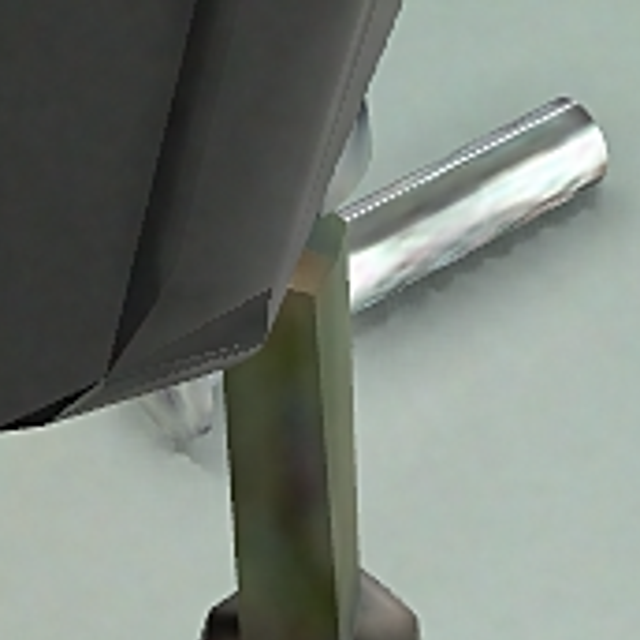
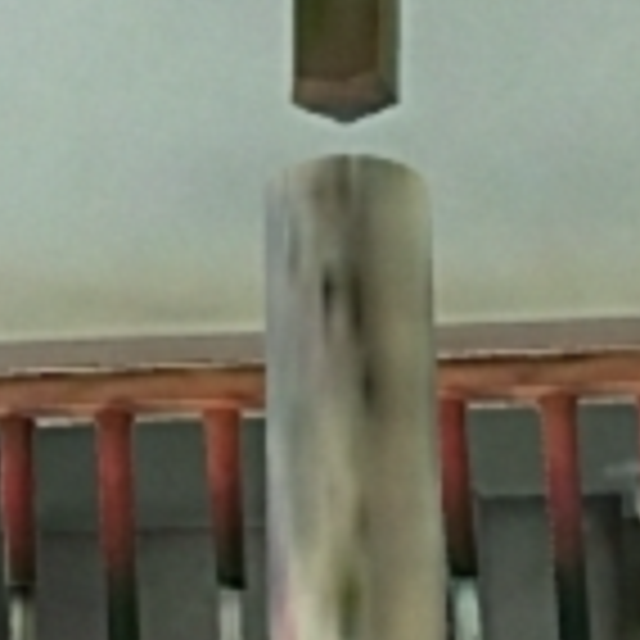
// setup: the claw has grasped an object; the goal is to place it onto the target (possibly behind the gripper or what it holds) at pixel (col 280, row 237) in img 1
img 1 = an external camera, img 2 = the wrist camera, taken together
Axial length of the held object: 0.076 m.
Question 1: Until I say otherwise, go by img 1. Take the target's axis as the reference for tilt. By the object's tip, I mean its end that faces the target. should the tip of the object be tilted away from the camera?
no
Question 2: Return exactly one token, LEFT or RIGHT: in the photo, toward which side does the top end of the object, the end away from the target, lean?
LEFT
